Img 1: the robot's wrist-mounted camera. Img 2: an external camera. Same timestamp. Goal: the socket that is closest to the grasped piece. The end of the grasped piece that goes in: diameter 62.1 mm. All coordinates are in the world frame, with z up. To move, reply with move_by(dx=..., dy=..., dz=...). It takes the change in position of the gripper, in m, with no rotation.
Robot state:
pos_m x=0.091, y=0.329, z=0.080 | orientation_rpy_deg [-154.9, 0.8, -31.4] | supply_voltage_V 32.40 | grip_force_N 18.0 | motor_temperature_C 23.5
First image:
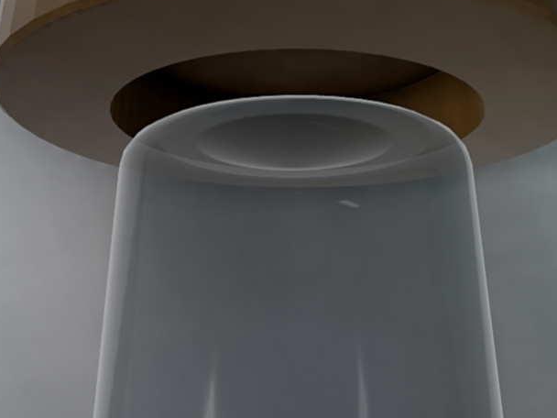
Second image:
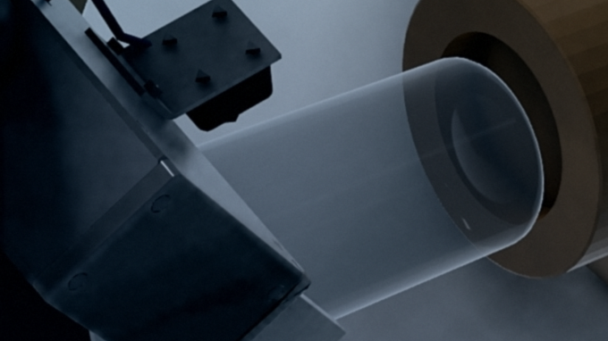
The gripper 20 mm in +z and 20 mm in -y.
move_by(dx=0.000, dy=-0.020, dz=0.020)
